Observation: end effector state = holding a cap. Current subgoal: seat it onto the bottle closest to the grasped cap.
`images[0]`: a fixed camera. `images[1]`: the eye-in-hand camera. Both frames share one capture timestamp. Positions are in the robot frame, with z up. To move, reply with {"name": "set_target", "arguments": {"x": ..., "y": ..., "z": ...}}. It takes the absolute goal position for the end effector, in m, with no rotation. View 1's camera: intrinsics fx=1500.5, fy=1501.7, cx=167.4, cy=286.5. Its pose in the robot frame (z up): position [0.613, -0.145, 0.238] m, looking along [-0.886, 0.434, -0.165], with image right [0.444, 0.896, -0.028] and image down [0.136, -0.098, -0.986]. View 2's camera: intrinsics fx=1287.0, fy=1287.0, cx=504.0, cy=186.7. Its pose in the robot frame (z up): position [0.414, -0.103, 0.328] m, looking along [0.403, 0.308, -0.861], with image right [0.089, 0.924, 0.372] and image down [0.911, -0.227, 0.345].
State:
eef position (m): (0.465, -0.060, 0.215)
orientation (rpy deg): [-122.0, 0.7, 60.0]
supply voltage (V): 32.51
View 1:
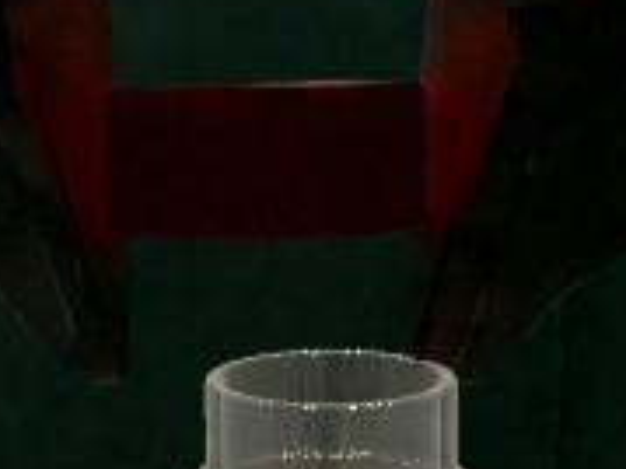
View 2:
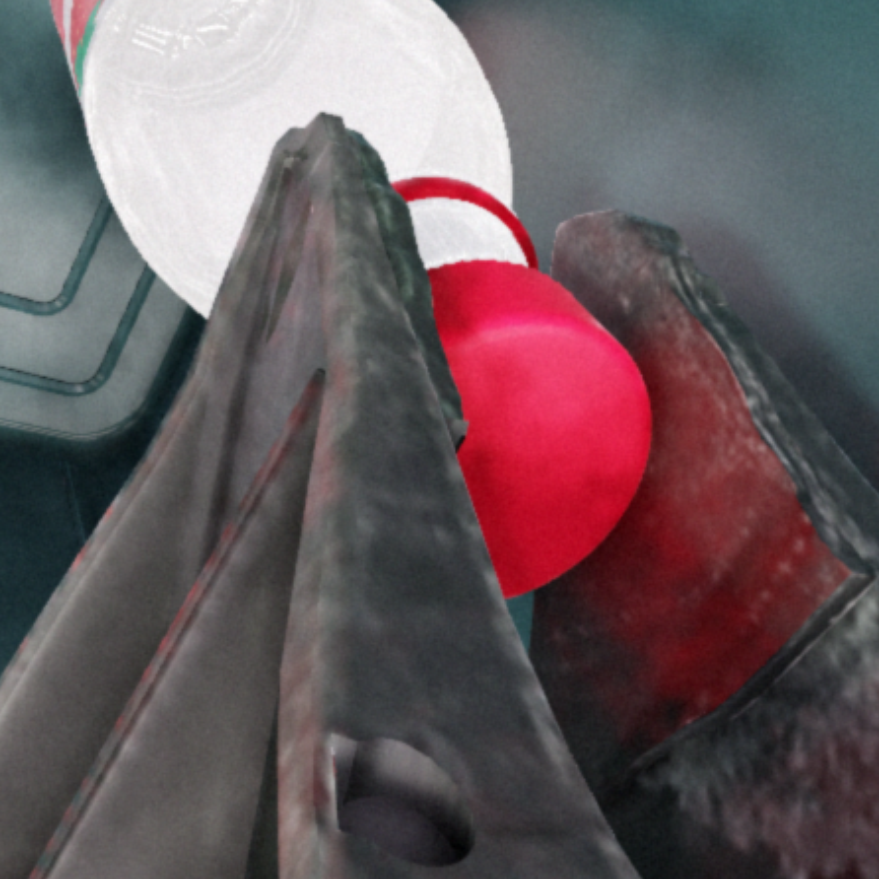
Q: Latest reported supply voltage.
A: 32.51 V
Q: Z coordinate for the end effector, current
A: 0.215
